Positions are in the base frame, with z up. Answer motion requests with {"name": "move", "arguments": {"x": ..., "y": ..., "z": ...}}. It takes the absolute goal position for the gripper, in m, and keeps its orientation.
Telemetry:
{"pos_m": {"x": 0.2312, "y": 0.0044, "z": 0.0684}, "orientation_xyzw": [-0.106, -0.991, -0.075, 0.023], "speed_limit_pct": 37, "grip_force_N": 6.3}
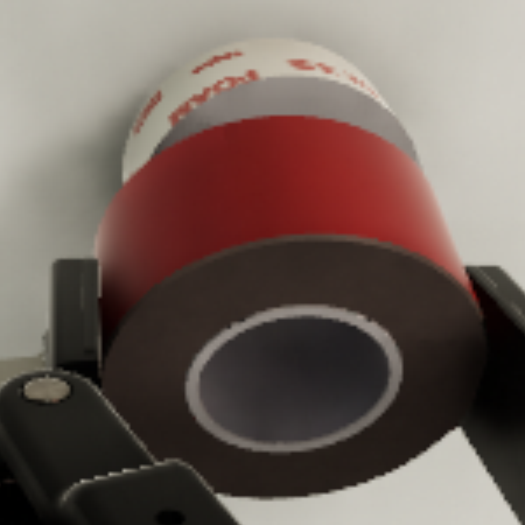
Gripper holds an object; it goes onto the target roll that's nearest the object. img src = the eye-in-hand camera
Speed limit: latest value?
37%
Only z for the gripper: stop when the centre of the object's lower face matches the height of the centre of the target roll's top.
{"name": "move", "arguments": {"x": 0.2312, "y": 0.0044, "z": 0.0623}}
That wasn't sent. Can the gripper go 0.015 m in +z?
{"name": "move", "arguments": {"x": 0.2312, "y": 0.0044, "z": 0.0834}}
